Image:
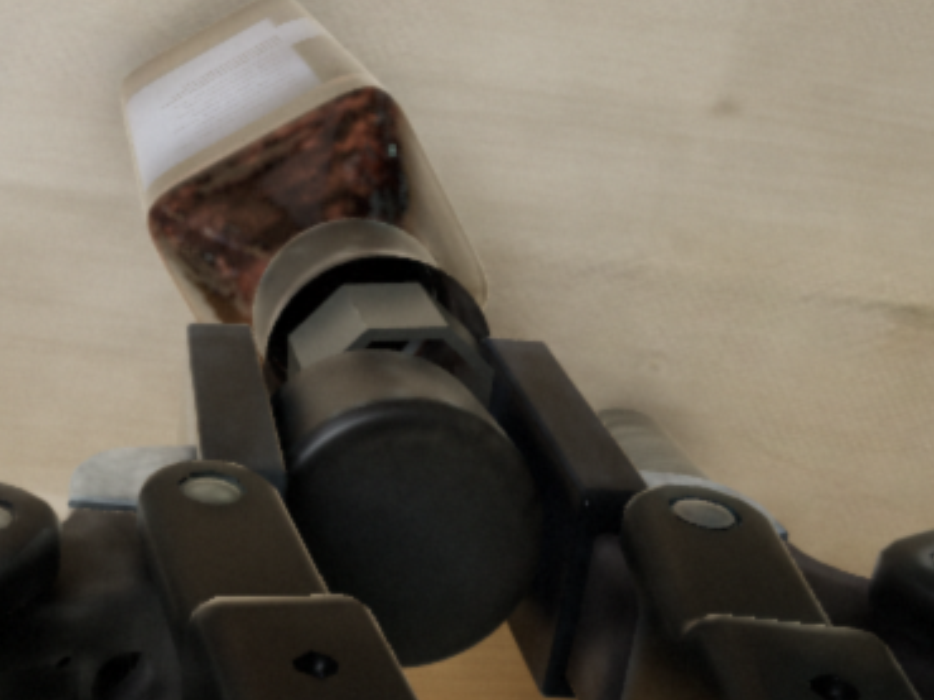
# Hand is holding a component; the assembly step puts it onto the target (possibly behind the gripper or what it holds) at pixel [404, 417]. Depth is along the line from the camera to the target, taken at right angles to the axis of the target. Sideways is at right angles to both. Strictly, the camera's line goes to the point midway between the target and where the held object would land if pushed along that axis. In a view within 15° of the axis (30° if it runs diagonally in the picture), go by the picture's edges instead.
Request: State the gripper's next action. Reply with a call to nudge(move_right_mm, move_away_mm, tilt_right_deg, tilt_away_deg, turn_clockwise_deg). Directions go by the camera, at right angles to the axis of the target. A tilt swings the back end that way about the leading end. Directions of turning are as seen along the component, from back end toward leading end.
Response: nudge(5.8, -2.0, -1, 5, 0)
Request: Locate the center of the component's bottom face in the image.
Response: (368, 470)
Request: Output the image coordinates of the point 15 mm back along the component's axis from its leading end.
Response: (397, 527)
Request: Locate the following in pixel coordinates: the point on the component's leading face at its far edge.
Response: (421, 574)
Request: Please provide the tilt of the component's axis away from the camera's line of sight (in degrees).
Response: 24°
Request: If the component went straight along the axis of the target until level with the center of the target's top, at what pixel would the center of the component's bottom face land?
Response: (362, 456)
